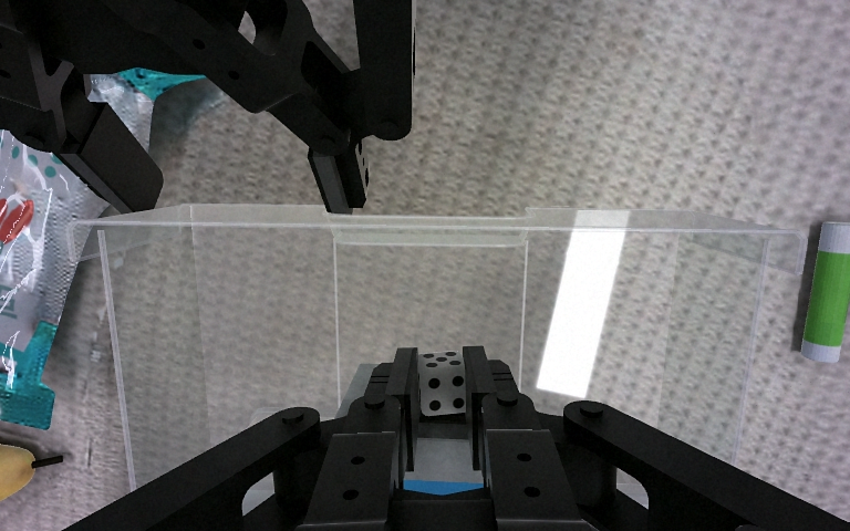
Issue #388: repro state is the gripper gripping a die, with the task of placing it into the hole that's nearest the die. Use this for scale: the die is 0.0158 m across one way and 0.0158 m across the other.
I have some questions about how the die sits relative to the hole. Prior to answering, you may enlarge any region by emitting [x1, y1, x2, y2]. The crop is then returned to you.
[350, 350, 500, 500]
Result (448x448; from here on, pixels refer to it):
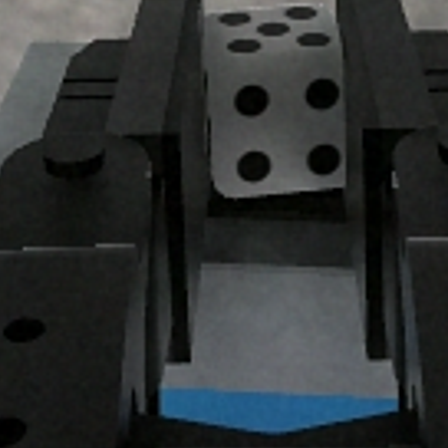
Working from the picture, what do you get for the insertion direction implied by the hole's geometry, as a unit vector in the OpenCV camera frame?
[-0.02, 0.98, 0.19]
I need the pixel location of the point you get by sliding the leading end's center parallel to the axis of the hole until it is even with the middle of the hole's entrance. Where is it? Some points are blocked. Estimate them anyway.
(276, 199)
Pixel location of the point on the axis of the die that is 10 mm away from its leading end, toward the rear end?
(275, 79)
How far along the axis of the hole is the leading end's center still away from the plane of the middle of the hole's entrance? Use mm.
4.4 mm
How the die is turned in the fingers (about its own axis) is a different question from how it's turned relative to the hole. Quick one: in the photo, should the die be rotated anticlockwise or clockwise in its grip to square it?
It should be rotated clockwise in its grip.
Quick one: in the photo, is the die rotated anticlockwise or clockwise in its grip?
It's rotated anticlockwise in its grip.
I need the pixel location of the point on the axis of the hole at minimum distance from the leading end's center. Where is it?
(293, 131)
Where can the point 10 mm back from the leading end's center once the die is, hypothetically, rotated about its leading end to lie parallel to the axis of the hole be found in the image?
(280, 78)
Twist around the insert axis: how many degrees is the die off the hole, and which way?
10°, counterclockwise
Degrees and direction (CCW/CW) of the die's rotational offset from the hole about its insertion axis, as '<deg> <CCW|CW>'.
10 CCW
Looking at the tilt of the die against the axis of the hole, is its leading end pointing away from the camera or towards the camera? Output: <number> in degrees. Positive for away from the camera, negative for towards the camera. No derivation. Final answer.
1
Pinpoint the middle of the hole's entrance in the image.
(291, 166)
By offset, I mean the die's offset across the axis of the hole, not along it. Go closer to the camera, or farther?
Farther.
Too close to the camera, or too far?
Too close.
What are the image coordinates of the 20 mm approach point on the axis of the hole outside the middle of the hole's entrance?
(296, 3)
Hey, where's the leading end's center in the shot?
(277, 163)
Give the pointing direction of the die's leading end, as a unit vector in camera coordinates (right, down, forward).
[0.04, 0.98, 0.21]
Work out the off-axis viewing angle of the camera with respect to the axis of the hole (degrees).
62
